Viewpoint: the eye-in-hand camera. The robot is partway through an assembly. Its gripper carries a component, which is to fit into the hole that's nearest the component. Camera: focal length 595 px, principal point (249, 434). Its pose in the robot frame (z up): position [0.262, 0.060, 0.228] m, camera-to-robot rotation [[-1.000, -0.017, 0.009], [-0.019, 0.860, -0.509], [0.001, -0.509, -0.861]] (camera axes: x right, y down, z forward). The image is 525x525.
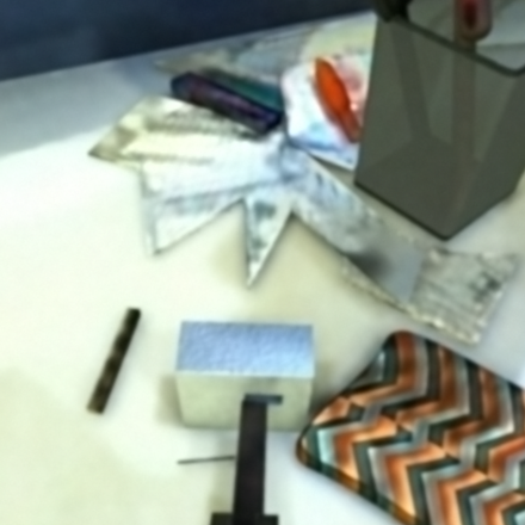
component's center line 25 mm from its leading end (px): (252, 450)
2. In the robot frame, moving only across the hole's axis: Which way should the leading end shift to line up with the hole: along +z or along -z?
-z
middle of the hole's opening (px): (263, 399)
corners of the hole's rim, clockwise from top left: (243, 393), (283, 395), (282, 405), (243, 404)
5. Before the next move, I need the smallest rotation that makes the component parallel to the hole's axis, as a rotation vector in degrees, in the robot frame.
[-11, 0, 0]
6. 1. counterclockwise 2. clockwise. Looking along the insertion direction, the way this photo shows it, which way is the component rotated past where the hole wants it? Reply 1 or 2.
2
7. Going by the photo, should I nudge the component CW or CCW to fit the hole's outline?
Nudge it 11° CCW.
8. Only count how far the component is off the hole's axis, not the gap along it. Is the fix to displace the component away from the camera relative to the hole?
Yes
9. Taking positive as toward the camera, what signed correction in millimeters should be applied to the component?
-5.0 mm
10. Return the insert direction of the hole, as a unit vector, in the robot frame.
[-0.02, -1.00, 0.00]
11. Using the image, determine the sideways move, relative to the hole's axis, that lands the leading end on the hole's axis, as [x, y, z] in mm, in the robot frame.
[-3.6, 0.1, -5.1]
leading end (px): (254, 402)
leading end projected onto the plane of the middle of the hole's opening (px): (254, 392)
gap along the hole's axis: 4.9 mm
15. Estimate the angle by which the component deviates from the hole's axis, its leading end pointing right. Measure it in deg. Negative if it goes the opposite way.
0
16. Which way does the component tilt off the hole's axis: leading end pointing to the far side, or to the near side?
far side
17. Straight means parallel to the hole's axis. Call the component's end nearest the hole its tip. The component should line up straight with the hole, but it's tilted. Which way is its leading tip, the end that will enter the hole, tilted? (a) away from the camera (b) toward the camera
a
